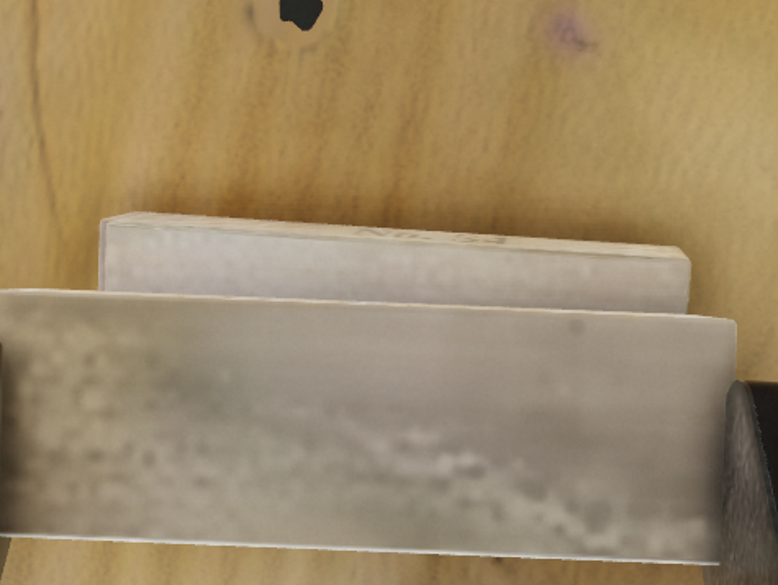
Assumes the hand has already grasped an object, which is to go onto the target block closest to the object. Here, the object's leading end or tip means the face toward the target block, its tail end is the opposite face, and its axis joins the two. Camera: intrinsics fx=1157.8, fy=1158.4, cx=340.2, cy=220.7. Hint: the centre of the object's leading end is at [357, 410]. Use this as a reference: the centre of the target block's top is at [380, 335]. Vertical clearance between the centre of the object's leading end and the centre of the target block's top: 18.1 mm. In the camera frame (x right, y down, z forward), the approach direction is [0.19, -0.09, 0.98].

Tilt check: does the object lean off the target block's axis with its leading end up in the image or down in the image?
Down
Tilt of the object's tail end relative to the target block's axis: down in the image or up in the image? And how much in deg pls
8° up
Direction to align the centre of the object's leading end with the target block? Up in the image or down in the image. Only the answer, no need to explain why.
Up
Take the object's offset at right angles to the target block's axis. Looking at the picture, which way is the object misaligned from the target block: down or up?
Down
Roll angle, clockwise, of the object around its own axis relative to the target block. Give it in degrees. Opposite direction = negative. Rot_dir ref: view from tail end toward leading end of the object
-1
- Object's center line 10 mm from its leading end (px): [359, 422]
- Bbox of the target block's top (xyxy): [98, 218, 695, 461]
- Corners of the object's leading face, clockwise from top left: [28, 288], [694, 314], [689, 534], [17, 508]
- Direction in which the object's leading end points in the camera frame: [0.00, 0.05, 1.00]
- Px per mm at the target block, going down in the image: 7.7
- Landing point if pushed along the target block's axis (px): [382, 375]
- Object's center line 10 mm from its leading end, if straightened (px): [340, 434]
